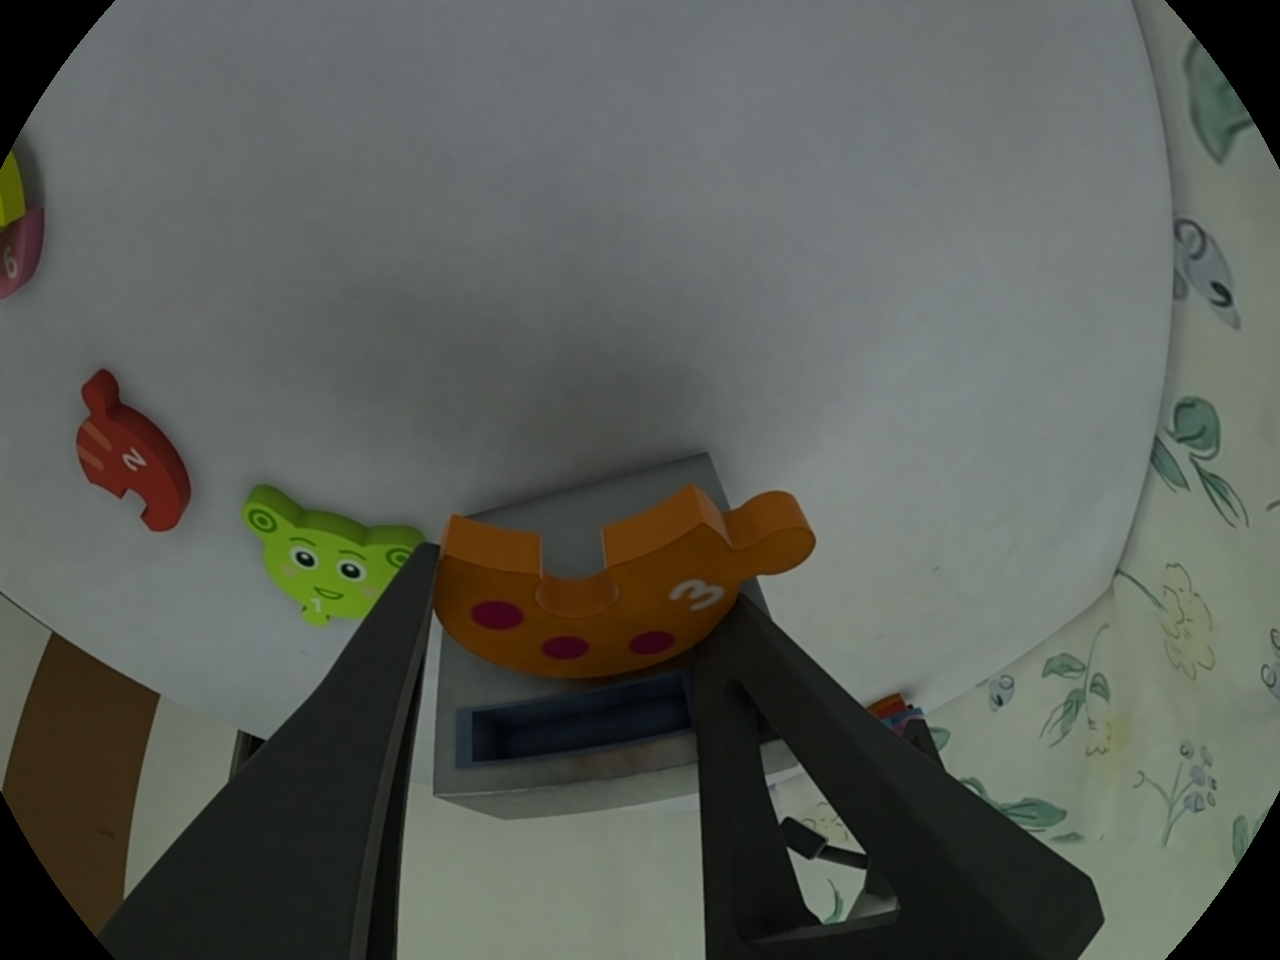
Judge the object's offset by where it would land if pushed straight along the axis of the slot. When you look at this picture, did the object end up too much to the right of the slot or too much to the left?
right
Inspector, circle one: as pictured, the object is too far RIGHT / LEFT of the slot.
Right
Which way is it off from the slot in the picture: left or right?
Right
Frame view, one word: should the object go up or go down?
down
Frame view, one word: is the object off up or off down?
up
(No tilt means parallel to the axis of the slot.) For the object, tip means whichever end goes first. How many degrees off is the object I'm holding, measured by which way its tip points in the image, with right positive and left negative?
2°
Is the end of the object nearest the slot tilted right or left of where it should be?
right
